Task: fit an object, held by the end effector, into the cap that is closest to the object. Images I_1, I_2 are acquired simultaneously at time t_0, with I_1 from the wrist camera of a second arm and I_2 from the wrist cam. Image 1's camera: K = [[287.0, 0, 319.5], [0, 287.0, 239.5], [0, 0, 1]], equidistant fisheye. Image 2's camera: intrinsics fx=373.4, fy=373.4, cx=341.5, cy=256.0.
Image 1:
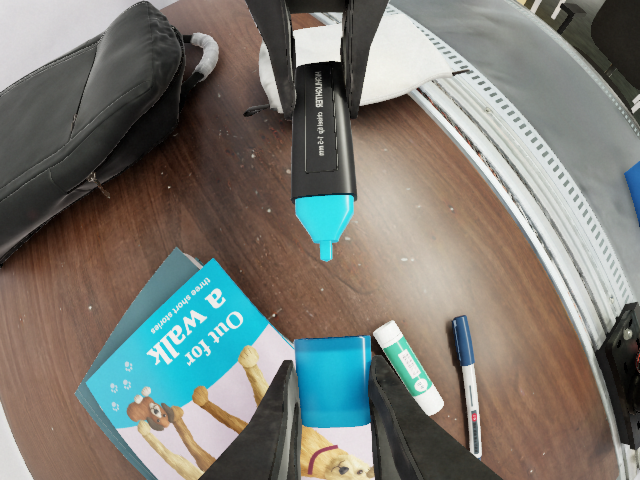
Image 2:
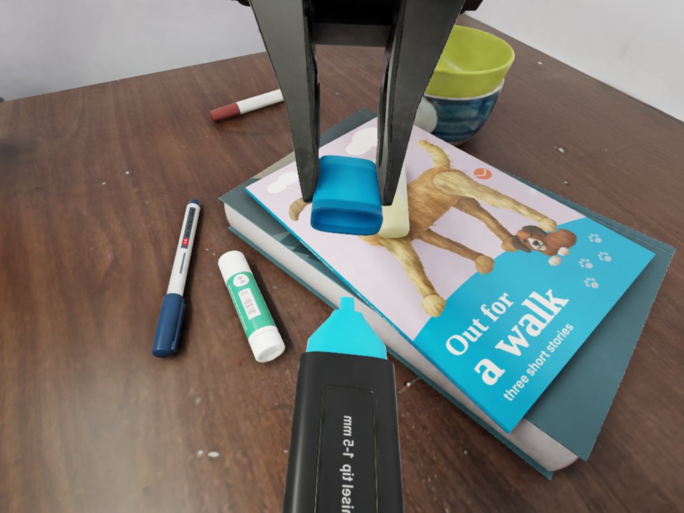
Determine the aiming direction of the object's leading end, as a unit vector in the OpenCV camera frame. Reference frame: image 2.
[0.03, -0.70, 0.71]
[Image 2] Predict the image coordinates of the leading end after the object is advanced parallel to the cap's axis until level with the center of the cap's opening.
[347, 232]
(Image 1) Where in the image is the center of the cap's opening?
[332, 337]
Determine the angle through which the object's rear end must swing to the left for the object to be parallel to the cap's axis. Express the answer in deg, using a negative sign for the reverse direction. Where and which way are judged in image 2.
-1
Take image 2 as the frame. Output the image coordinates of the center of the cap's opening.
[346, 222]
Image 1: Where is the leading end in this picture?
[326, 261]
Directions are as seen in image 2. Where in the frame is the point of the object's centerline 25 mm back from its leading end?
[345, 365]
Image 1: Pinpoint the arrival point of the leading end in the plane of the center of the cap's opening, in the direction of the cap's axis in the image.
[330, 337]
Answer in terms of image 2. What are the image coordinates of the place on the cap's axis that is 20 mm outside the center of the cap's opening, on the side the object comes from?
[346, 264]
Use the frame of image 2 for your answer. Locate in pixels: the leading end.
[347, 297]
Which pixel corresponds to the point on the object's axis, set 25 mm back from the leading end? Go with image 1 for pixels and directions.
[324, 200]
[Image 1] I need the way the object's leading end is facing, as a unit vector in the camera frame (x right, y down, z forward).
[0.03, 0.98, -0.19]
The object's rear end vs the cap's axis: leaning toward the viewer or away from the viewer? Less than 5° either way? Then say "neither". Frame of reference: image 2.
Toward
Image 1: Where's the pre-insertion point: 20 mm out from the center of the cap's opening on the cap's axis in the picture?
[329, 283]
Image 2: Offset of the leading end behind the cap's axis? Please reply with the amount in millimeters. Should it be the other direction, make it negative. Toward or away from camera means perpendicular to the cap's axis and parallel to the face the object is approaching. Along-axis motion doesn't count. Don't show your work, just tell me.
+5.8
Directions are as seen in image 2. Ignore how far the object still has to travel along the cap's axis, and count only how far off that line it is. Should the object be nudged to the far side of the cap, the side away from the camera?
No
